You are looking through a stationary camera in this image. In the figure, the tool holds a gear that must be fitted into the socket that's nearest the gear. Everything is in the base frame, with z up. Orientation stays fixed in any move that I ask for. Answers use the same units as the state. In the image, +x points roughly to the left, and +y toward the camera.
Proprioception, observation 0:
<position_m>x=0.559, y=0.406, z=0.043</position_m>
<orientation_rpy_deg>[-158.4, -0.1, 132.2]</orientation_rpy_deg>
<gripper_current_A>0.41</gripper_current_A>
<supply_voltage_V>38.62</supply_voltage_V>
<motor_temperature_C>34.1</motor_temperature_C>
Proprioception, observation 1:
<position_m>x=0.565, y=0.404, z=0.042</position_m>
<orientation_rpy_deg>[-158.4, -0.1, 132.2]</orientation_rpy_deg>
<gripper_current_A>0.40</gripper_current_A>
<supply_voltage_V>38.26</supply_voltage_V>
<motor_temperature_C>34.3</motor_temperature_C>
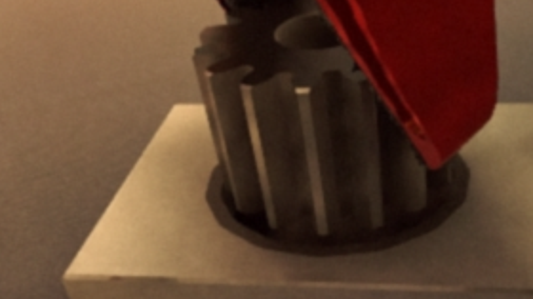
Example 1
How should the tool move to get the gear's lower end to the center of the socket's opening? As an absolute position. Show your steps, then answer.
Now at x=0.565, y=0.404, z=0.042
Move by x=0.001, y=-0.002, z=-0.003
x: 0.565 + 0.001 = 0.566
y: 0.404 - 0.002 = 0.402
z: 0.042 - 0.003 = 0.039
Final answer: x=0.566, y=0.402, z=0.039

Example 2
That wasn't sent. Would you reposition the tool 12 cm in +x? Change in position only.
x=0.120, y=0.000, z=0.000

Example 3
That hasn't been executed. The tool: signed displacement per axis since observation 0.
x=0.006, y=-0.002, z=-0.001
